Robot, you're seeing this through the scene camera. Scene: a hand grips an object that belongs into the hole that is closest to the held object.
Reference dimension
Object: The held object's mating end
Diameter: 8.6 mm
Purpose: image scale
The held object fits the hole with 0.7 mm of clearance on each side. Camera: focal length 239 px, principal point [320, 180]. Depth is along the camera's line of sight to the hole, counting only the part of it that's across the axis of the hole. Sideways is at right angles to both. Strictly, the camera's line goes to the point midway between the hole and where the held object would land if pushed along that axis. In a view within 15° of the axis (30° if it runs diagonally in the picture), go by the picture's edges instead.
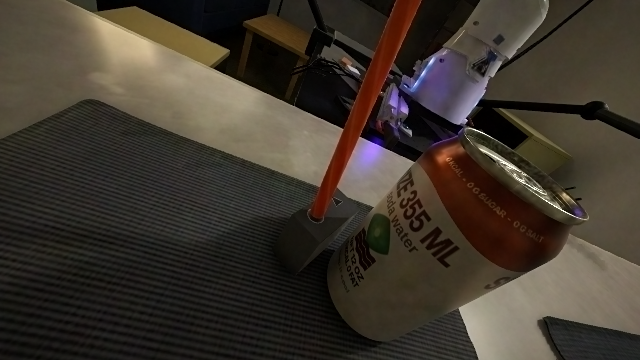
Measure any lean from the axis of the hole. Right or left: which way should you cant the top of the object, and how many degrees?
Right, 8 degrees
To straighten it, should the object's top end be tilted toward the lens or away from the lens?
Toward the lens, 4 degrees.
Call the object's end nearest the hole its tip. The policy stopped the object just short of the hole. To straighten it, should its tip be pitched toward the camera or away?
Its tip should be pitched away from the camera.
